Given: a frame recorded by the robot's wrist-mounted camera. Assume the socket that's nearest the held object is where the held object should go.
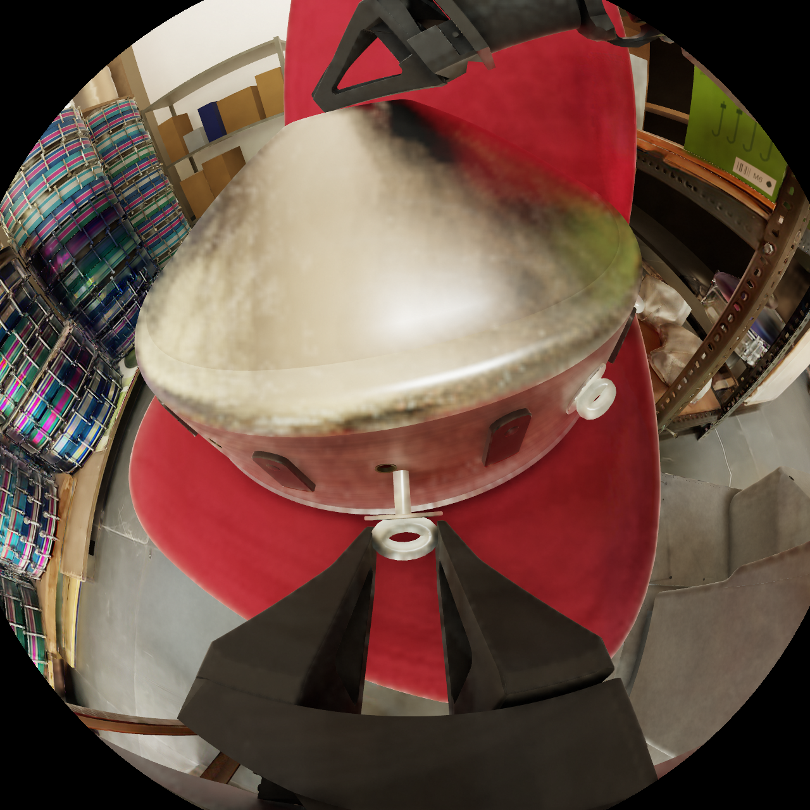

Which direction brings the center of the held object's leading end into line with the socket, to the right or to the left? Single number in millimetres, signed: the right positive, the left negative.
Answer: -5
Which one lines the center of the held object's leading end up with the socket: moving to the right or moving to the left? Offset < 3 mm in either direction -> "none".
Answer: Left
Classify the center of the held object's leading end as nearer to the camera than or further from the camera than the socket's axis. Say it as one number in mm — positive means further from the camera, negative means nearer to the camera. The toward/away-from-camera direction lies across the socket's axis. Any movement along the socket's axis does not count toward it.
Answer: 1
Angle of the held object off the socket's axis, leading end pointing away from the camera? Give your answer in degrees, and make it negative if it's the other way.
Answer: -14
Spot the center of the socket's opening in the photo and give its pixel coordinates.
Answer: (385, 469)
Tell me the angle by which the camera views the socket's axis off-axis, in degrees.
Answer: 67
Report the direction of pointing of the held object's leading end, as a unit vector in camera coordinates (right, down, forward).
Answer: [-0.06, -0.94, 0.34]
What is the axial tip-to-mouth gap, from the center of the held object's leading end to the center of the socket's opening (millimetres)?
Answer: 1
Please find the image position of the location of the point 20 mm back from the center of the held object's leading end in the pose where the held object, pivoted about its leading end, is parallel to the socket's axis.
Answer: (405, 526)
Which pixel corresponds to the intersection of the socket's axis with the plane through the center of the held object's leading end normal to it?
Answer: (386, 472)
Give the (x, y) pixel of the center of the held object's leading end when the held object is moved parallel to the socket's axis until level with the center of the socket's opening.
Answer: (400, 468)
